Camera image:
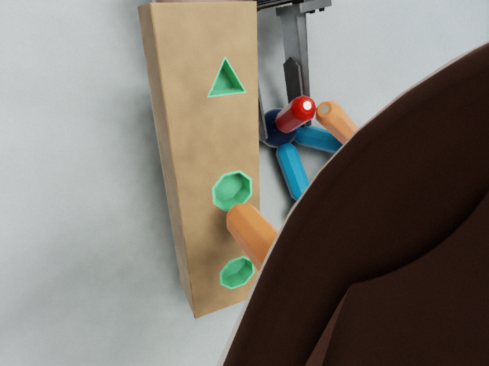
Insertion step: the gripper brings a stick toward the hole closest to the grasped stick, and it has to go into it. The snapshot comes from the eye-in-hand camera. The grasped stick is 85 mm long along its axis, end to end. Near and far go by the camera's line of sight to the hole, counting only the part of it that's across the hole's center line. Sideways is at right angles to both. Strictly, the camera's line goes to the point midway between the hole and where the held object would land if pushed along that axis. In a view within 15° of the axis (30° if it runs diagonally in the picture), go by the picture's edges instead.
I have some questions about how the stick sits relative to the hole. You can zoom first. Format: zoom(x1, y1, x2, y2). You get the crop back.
zoom(190, 130, 310, 250)
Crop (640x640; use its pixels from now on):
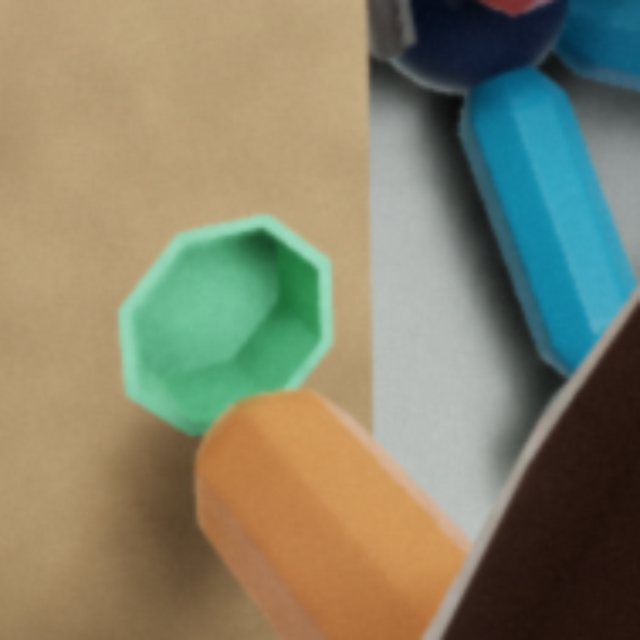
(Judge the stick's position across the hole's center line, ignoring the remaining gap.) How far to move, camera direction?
2 mm toward the camera.
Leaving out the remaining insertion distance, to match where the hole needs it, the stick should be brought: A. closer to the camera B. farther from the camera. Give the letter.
A
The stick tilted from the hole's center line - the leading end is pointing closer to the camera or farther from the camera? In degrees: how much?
0 degrees
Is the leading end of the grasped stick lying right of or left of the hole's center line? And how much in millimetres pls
6 mm left
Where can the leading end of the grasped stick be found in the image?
[252, 442]
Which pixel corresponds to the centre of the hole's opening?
[229, 327]
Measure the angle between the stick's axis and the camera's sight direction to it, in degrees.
38
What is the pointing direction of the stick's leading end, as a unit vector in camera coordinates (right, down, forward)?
[-0.42, -0.40, 0.82]
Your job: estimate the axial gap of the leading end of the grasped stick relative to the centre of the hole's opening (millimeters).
15
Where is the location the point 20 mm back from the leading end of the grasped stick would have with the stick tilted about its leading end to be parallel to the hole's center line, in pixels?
[339, 546]
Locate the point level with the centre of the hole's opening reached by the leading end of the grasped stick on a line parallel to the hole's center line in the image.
[196, 375]
